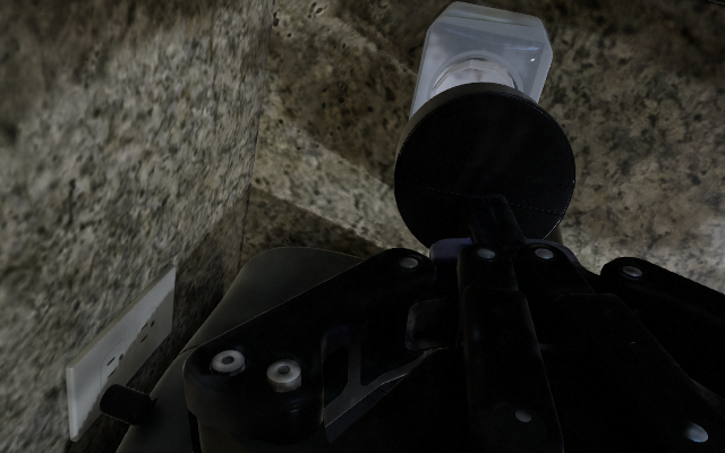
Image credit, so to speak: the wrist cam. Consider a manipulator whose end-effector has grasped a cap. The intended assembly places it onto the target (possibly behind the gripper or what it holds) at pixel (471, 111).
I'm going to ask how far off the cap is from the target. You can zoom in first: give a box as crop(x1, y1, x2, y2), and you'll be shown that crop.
crop(320, 0, 650, 330)
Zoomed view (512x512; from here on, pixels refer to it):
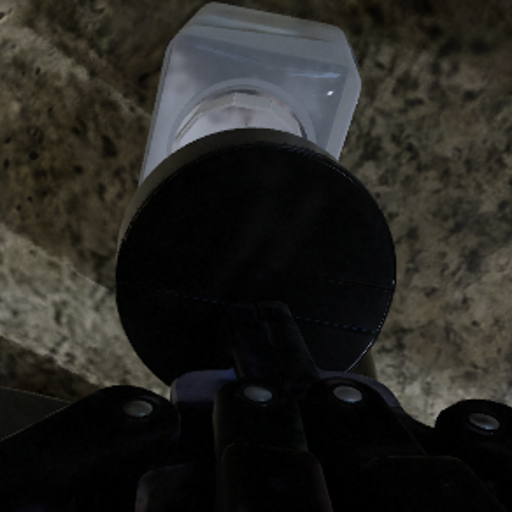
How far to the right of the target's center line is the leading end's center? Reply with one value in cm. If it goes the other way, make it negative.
0.81
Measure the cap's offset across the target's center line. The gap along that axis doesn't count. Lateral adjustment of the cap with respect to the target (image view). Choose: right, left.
Left
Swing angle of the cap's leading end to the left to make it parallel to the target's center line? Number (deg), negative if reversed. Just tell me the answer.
-9
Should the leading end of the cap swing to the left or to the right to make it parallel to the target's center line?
Right
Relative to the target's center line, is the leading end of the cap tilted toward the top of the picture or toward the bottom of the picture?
Down
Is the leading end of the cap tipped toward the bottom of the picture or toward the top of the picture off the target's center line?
Down
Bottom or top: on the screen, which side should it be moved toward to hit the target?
bottom
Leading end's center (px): (241, 255)
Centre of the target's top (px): (235, 172)
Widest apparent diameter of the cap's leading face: 258 px
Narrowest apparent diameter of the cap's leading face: 239 px
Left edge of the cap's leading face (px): (116, 250)
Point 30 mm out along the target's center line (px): (229, 197)
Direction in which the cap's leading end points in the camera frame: [0.08, -0.40, 0.91]
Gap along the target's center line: 12.25 cm
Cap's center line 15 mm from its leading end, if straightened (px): (237, 281)
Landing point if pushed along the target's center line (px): (263, 129)
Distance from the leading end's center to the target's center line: 1.78 cm
